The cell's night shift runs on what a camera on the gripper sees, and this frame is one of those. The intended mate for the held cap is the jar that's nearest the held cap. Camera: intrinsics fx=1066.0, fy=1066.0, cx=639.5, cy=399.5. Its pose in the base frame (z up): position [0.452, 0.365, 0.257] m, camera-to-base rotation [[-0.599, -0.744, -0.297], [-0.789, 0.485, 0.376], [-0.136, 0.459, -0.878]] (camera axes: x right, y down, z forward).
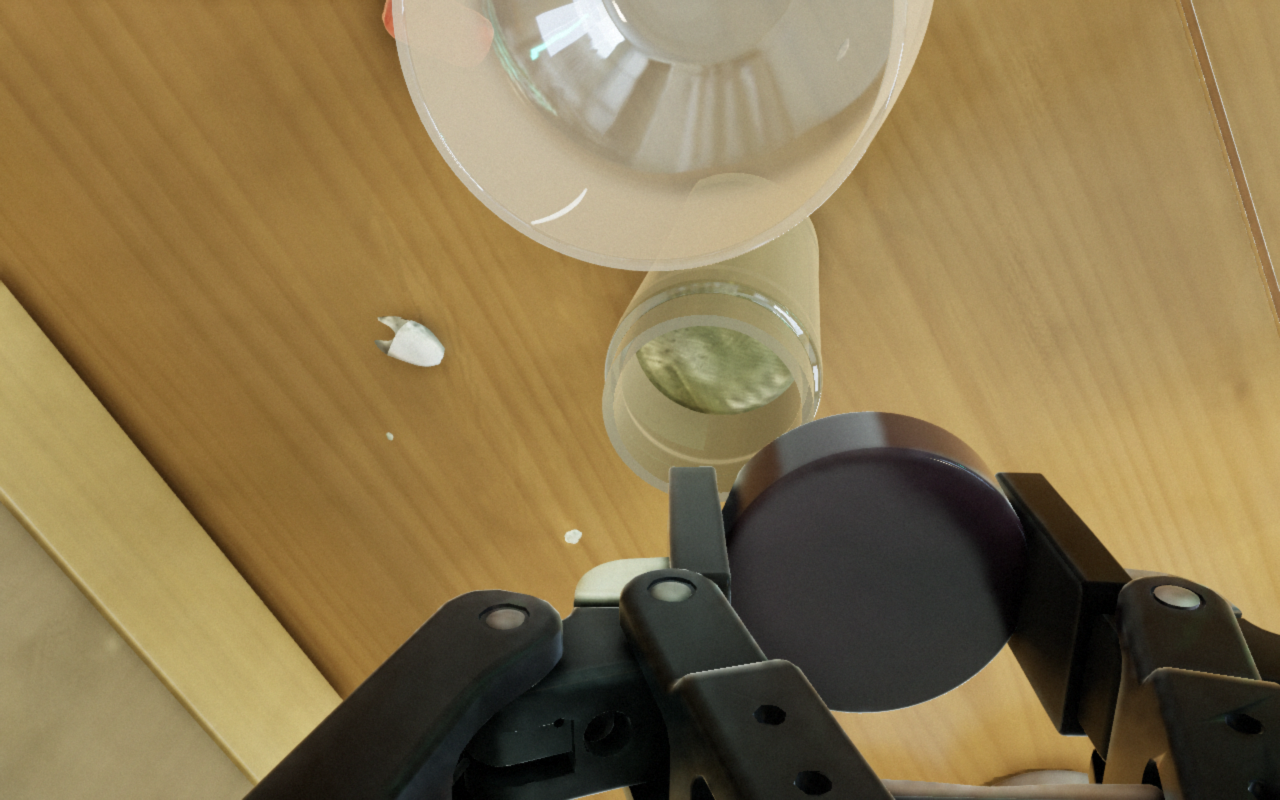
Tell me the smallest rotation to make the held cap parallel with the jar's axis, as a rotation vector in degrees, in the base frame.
[-7, 1, 0]
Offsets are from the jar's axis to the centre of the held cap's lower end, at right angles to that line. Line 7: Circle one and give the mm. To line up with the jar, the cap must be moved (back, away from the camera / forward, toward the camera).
Forward, toward the camera, 1.8 mm
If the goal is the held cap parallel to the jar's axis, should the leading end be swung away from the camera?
No
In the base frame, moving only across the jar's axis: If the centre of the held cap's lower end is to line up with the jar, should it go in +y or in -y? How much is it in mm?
19.6 mm +y
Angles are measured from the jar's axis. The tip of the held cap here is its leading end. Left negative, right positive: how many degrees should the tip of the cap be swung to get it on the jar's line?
6.7°
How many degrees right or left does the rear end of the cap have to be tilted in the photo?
6.7° left.
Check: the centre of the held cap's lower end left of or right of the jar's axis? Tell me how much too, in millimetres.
25.5 mm right
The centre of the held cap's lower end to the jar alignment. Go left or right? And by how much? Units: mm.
25.5 mm left
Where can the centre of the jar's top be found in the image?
[706, 412]
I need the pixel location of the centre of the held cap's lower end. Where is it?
[858, 544]
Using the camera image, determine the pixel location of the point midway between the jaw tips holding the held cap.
[849, 523]
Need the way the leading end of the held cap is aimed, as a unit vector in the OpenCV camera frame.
[0.02, -0.41, 0.91]
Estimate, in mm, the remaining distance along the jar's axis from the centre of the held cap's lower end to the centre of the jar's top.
35.9 mm
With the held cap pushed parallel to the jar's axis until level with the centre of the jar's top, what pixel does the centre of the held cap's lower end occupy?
[849, 428]
